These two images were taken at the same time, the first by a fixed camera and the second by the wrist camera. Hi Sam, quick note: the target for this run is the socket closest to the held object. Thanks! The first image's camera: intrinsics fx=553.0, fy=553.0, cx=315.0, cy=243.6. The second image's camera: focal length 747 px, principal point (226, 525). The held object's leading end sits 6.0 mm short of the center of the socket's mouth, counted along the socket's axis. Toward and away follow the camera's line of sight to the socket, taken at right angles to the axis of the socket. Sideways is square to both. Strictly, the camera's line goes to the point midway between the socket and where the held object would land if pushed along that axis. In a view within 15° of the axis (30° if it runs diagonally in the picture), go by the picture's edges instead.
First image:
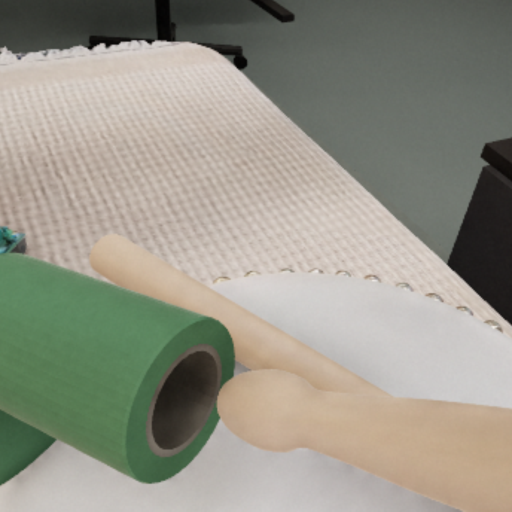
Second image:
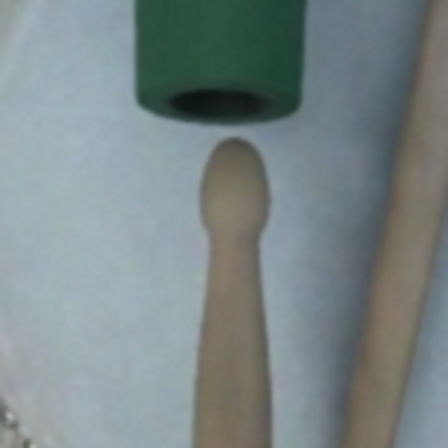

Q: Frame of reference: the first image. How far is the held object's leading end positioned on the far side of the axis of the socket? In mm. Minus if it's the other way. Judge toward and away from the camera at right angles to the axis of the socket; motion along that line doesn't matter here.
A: 1.7
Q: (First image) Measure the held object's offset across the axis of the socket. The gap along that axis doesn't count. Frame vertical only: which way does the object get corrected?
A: Toward the bottom
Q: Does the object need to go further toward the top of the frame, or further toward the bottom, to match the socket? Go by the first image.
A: Further toward the bottom
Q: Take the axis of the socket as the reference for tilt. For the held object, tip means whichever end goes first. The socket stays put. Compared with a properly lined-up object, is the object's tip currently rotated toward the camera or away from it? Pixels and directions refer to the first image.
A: The tip is rotated 10° away from the camera.
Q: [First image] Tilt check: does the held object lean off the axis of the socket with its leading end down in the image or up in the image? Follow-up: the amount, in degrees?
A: down, 7 degrees
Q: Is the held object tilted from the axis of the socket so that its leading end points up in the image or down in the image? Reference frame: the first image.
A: down
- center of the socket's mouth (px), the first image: (187, 399)
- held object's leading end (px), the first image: (224, 398)
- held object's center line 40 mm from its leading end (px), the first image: (439, 449)
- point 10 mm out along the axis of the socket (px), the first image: (232, 418)
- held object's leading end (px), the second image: (235, 141)
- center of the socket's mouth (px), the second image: (218, 104)
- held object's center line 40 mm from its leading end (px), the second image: (233, 357)
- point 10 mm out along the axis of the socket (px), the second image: (217, 163)
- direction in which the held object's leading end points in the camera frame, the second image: [0.01, -1.00, -0.06]
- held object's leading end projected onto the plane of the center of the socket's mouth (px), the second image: (236, 105)
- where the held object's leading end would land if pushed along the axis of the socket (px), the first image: (198, 387)
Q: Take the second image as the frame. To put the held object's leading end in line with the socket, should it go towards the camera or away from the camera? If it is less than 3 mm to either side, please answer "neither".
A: neither
